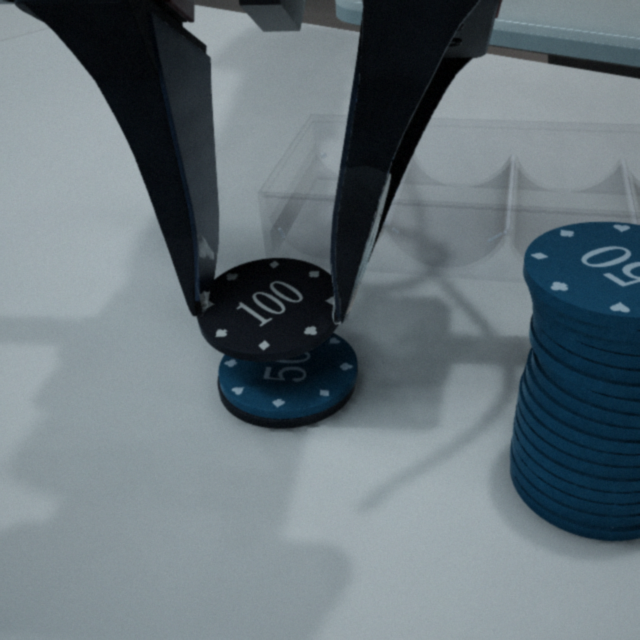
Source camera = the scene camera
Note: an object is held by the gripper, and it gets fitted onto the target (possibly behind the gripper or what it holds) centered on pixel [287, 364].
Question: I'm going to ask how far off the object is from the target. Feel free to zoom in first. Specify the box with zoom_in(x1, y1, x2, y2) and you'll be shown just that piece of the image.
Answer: zoom_in(150, 200, 440, 490)
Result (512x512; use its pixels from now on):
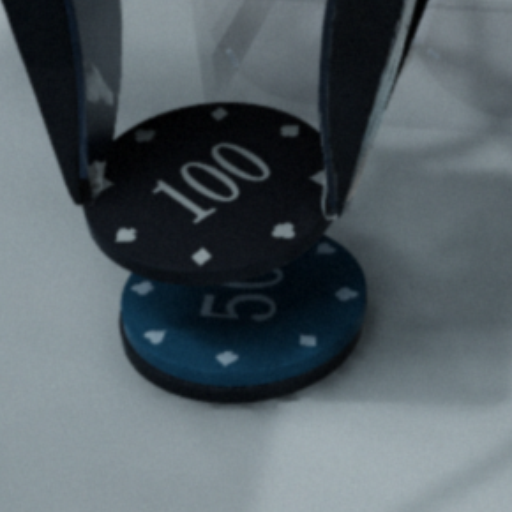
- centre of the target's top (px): (243, 290)
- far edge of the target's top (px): (235, 220)
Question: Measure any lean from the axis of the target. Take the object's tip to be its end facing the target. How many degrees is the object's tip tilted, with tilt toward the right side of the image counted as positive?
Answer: 2°
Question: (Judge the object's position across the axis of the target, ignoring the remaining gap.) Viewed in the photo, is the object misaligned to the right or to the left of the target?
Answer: Left
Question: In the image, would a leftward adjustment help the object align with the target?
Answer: No
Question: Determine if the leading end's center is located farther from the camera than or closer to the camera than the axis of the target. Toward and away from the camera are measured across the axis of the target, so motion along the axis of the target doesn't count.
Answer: farther
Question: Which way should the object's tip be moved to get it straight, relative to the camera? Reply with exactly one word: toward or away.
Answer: toward
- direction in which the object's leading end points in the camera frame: [0.07, 0.74, 0.67]
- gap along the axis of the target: 17.2 mm
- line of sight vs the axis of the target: 53 degrees
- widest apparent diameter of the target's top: 247 px
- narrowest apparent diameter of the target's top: 151 px
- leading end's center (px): (213, 195)
